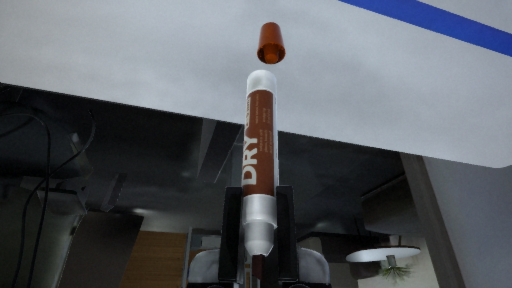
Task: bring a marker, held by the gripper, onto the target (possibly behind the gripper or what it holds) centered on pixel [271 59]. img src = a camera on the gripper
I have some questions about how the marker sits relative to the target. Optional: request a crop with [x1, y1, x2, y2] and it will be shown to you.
[200, 30, 310, 140]
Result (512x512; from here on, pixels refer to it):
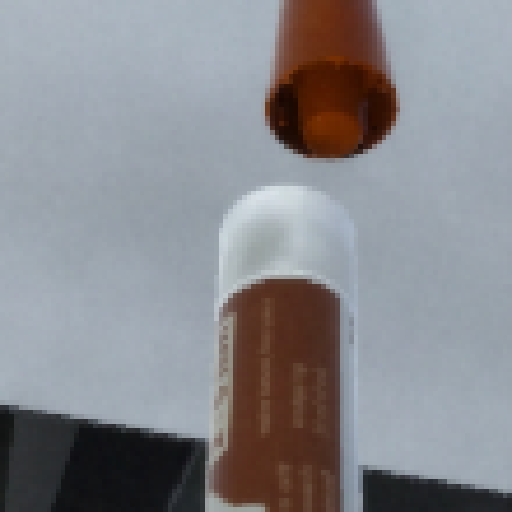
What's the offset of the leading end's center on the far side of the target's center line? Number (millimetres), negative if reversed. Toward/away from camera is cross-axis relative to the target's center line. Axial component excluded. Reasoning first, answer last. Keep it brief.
Leading end at (287, 235), target at (332, 137)
Gap along the axis ≈ 20.3 mm
Pushed straight on, it lands at (286, 125)
Its miss has a component of 14.3 px to the near side
Scale that way ≈ 5.36 px/mm
Offset = 14.3 / 5.36 = 2.7 mm
Final answer: -2.7
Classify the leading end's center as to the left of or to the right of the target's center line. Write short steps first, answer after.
Leading end at (287, 235), target at (332, 137)
Gap along the axis ≈ 20.3 mm
Pushed straight on, it lands at (286, 125)
Its miss has a component of 46.6 px left
Scale that way ≈ 7.12 px/mm
Offset = 46.6 / 7.12 = 6.5 mm
Final answer: left
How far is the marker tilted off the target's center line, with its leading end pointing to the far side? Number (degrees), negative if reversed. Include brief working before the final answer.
Leading end at (287, 235)
30 mm back along its center line: (284, 405)
If it were straight, that would be at (290, 423)
The difference has a component of 16.1 px to the near side
At about 4.76 px/mm, that's 16.1 / 4.76 = 3.4 mm
Its tail end leans asin(3.4 / 30) = 7° that way, so its leading end points to the far side
Final answer: 7
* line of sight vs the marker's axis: 41°
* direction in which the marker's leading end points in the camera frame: [0.02, -0.81, 0.59]
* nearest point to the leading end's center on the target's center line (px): (337, 247)
